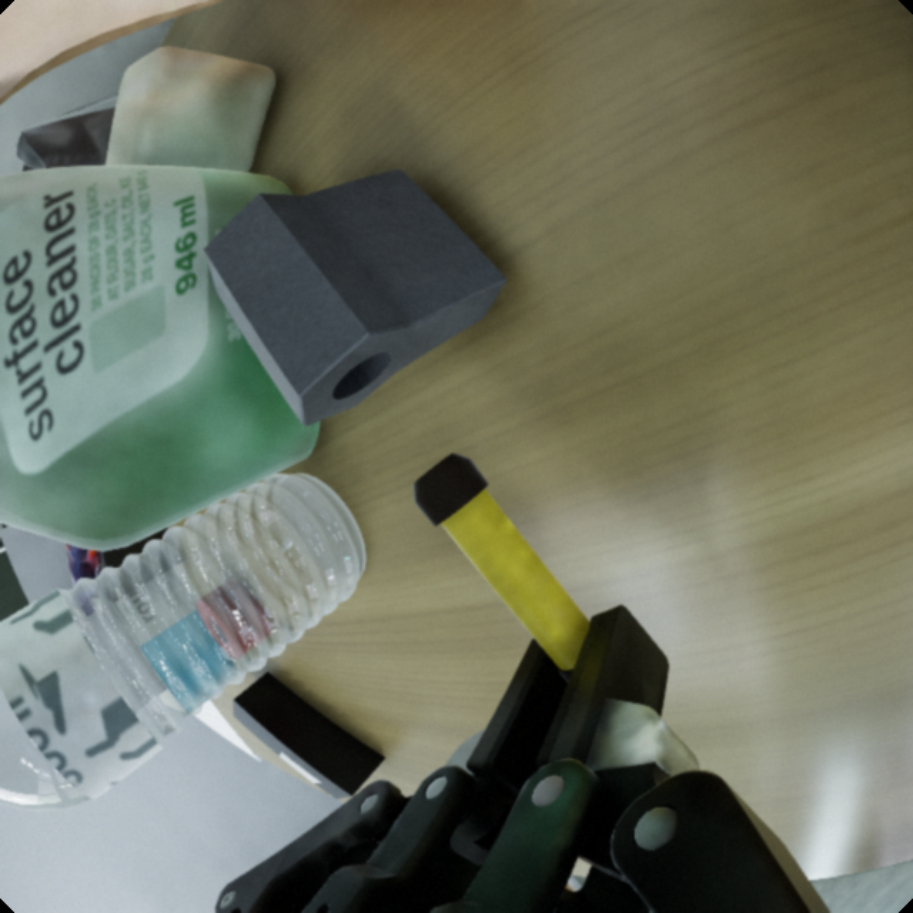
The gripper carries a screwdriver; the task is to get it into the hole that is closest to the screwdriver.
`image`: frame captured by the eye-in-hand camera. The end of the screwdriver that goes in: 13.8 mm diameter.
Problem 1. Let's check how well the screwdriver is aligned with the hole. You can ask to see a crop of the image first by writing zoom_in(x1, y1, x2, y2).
zoom_in(150, 200, 650, 700)
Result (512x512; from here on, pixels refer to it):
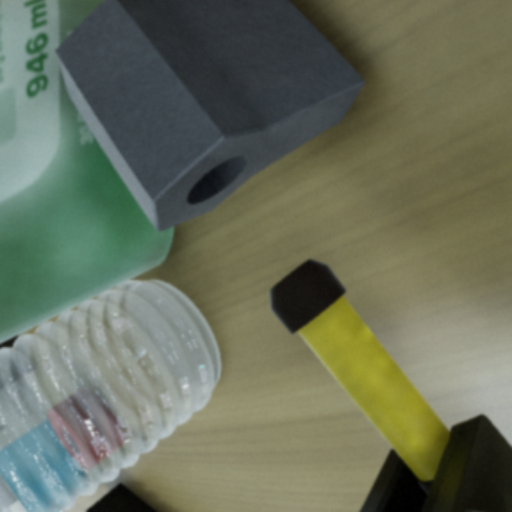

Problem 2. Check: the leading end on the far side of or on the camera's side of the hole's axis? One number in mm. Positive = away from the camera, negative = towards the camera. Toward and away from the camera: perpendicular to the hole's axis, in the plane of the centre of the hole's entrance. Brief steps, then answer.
Leading end at [289, 274], hole at [217, 180]
Gap along the axis ≈ 25.0 mm
Pushed straight in, it lands at [214, 175]
Its miss has a component of 6.1 px towards the camera
Scale that way ≈ 1.53 px/mm
Offset = 6.1 / 1.53 = 4.0 mm
Answer: -4.0

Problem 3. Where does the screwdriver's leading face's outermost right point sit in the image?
[314, 255]

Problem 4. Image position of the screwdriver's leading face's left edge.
[265, 294]

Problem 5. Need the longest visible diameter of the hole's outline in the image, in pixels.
74

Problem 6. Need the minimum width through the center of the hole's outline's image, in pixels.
23

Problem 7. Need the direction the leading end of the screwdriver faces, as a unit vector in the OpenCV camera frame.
[-0.62, -0.78, 0.03]

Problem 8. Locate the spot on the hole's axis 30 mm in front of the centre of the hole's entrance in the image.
[305, 295]

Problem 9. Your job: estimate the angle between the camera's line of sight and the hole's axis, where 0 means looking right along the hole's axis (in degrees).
72
